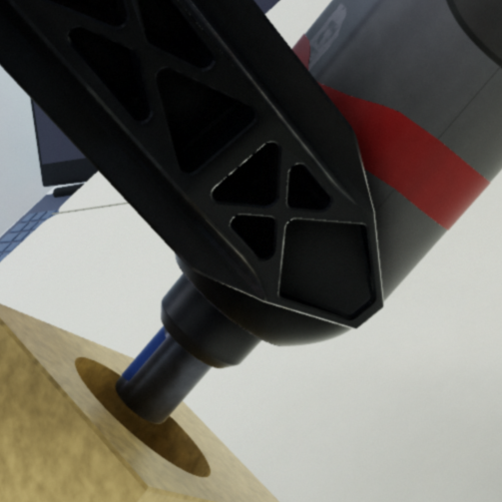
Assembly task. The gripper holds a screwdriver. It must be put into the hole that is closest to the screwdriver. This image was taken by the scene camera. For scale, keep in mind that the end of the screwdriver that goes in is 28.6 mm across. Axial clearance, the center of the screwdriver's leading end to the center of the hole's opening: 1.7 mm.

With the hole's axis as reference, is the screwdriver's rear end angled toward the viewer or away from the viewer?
Toward

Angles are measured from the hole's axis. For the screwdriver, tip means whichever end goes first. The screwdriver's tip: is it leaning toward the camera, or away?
away

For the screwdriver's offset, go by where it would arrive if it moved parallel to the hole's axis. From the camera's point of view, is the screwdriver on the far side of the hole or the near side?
The near side
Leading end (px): (138, 403)
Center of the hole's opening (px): (142, 415)
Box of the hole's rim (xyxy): [75, 357, 210, 477]
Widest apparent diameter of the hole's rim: 177 px
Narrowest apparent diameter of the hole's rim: 38 px
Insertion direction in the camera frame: [-0.63, 0.77, 0.12]
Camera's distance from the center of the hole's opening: 20.4 cm
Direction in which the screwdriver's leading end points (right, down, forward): [-0.61, 0.75, 0.25]
